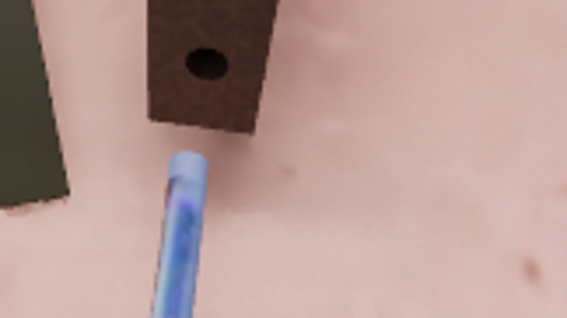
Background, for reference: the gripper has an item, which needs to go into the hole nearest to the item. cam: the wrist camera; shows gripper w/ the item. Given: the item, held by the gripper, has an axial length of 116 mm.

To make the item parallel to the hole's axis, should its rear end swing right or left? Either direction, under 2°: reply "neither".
left
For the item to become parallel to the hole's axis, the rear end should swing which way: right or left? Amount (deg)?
left, 3°
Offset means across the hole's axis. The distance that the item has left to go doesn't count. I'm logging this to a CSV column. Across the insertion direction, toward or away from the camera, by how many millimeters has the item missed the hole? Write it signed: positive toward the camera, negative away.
-3.1
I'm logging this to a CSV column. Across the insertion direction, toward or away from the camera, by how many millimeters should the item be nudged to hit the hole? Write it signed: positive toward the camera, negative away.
3.1
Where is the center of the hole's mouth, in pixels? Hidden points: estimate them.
(207, 64)
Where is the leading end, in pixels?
(188, 163)
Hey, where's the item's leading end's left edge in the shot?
(168, 161)
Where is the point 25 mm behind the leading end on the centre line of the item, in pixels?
(177, 282)
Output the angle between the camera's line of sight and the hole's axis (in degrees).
44°
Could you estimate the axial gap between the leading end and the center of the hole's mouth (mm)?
22.4 mm
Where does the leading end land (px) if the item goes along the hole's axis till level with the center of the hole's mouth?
(203, 75)
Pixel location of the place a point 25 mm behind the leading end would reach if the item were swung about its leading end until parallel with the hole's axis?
(169, 276)
